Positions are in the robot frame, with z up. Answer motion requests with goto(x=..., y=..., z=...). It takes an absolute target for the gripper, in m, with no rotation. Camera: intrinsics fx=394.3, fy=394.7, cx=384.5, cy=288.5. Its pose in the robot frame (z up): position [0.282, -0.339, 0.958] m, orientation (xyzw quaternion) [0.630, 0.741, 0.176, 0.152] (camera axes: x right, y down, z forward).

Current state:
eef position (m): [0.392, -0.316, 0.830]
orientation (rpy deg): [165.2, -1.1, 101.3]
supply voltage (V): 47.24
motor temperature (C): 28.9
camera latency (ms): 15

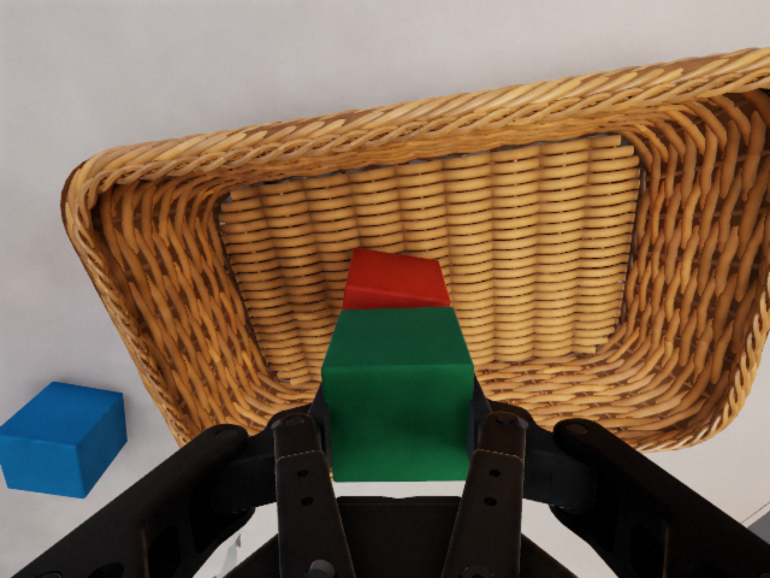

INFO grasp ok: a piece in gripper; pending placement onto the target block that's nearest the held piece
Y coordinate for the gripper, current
-0.316 m

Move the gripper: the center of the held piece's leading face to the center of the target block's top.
goto(x=0.390, y=-0.320, z=0.819)
